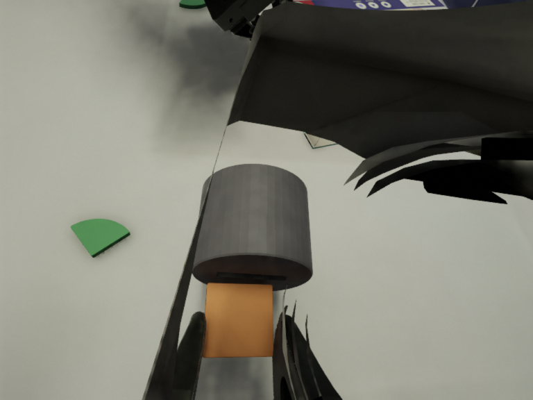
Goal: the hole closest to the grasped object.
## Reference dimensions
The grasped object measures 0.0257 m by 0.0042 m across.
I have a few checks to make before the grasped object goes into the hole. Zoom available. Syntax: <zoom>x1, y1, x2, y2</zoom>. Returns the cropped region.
<zoom>180, 220, 330, 370</zoom>
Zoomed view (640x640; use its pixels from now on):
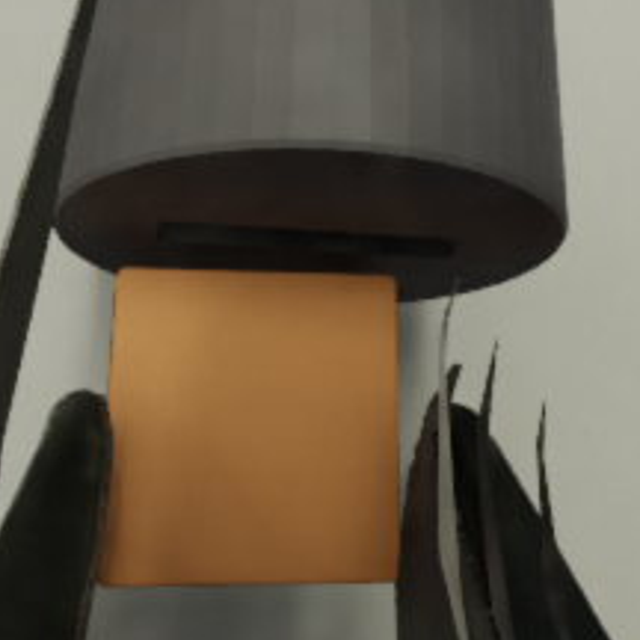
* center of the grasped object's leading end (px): (256, 274)
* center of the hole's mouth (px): (310, 240)
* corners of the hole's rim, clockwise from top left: (159, 220), (464, 239), (450, 258), (156, 240)
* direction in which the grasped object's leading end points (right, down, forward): [-0.01, -0.91, 0.42]
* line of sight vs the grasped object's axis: 80°
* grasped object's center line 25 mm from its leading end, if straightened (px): (241, 574)
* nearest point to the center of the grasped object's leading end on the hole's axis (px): (309, 259)
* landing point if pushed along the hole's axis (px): (257, 255)
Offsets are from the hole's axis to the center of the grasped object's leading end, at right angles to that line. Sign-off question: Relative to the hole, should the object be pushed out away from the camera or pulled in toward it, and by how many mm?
In toward the camera, 5.2 mm
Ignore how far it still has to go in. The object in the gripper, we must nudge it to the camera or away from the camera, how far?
To the camera, 5.2 mm.
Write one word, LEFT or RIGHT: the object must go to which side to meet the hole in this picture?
RIGHT
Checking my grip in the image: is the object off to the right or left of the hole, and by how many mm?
Left, 4.7 mm
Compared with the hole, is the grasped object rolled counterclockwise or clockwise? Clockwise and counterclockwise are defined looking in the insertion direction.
clockwise
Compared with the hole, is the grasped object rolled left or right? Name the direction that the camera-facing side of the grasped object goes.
right
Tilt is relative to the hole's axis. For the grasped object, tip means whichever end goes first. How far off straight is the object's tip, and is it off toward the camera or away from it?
6°, toward the camera
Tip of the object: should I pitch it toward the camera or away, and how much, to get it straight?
Away, 6°
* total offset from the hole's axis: 7.0 mm
